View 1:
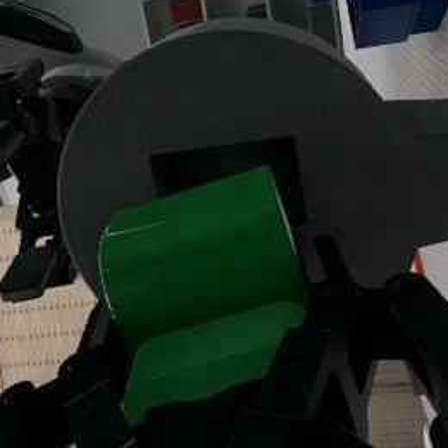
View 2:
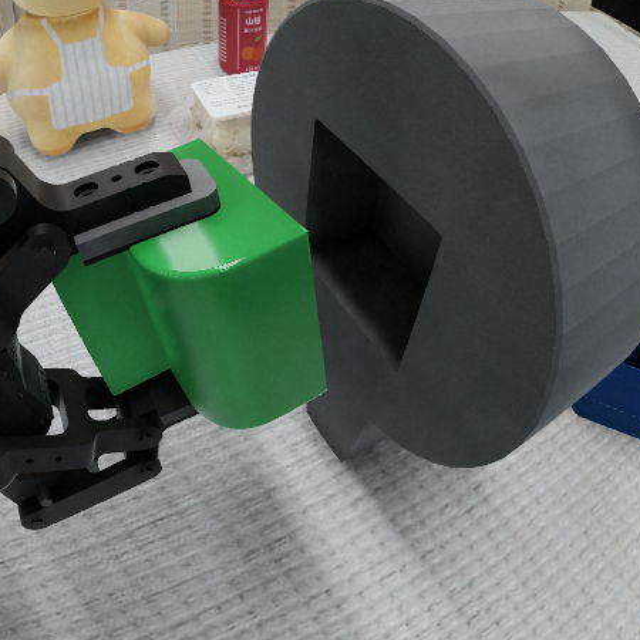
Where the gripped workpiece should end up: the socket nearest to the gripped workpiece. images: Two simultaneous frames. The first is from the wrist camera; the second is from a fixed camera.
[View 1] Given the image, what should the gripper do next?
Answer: Tilt the gripped workpiece's back end 4 degrees left and 5 degrees to the far side, pivoting on its leading end. Twist it 9 degrees clockwise, as seen from its back end. Move the gripped workpiece 2.3 mm right and 5.6 mm to the near side. Then guide it straight in.
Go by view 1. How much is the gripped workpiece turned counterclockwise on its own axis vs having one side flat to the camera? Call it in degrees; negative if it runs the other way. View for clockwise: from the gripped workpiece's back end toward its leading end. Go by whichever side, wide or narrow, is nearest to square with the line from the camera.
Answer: 23
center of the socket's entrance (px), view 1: [232, 213]
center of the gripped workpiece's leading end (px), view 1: [216, 263]
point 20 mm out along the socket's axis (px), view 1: [227, 234]
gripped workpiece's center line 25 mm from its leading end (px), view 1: [213, 296]
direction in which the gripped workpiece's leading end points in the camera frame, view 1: [0.05, -0.17, 0.98]
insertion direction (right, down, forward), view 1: [0.13, -0.24, 0.96]
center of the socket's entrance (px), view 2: [357, 248]
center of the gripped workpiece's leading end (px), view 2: [260, 263]
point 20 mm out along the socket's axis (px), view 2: [305, 267]
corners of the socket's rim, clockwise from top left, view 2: [315, 116], [443, 236], [396, 373], [302, 255]
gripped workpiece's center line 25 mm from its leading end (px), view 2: [187, 299]
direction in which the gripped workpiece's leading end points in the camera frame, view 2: [0.82, -0.40, 0.41]
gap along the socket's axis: 33.7 mm
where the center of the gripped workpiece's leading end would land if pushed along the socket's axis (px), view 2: [351, 230]
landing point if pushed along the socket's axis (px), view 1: [224, 223]
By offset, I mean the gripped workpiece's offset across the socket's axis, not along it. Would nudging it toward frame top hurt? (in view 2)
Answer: Yes
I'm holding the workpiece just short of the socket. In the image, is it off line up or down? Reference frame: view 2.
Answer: up
